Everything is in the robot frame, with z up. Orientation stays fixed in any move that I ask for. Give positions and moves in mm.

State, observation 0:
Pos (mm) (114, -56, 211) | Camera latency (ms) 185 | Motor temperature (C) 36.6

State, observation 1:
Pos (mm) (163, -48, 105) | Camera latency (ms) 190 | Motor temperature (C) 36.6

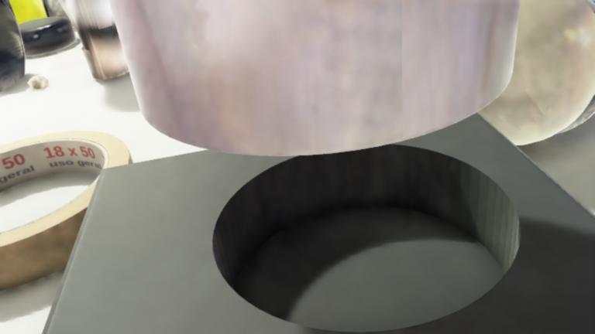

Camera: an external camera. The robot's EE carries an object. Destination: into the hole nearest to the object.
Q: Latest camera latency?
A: 190 ms
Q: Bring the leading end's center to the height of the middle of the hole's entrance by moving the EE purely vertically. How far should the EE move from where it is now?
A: (0, 0, -45)
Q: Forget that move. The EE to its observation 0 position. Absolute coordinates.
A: (114, -56, 211)
